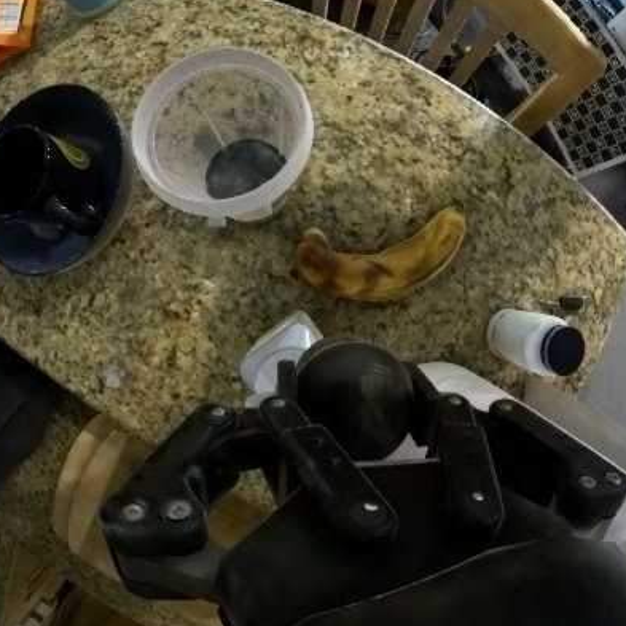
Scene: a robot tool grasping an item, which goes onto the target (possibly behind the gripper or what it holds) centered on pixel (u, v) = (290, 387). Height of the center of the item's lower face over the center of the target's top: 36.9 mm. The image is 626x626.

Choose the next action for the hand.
Swing the item's tail end 4° to the left and 5° toward the top of the picture, pivoting on its leading end. Move the item 24.6 mm to the left and 12.8 mm toward the bottom of the picture. Then guide it straight on.

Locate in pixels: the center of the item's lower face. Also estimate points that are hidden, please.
(341, 383)

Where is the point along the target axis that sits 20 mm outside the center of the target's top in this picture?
(289, 397)

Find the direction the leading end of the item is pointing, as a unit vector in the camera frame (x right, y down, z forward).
[0.03, -0.22, 0.97]

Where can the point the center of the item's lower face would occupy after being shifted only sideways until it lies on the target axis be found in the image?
(288, 408)

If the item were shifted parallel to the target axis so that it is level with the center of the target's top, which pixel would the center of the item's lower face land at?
(334, 366)

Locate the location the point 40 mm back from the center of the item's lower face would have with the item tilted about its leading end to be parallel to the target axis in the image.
(351, 410)

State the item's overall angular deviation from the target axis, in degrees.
6°
